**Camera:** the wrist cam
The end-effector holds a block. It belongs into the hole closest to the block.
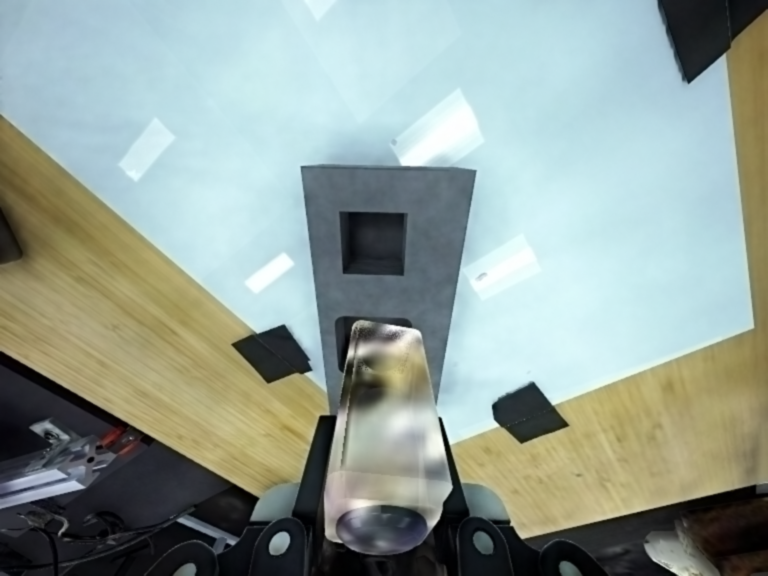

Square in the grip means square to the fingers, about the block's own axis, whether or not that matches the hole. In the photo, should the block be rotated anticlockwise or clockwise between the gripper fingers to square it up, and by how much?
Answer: It should be rotated 10° anticlockwise between the fingers.
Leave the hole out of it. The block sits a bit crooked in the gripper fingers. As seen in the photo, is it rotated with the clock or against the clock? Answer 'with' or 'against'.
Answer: with
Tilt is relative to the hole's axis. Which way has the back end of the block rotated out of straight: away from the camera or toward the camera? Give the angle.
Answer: Away from the camera, 2°
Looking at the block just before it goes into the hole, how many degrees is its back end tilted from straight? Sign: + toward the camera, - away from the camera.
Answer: -2°
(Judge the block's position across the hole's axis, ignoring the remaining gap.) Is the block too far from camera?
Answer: No
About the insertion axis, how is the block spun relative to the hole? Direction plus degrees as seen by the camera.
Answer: CW 11°
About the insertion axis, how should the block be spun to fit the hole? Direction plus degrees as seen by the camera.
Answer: CCW 11°
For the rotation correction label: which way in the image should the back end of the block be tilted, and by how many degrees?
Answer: Left, 2°
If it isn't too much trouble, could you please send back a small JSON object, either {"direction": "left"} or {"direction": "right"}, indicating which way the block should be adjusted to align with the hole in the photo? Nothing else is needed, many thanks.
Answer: {"direction": "left"}
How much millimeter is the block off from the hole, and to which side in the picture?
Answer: 5.2 mm to the right
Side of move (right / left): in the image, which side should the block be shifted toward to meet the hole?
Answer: Left
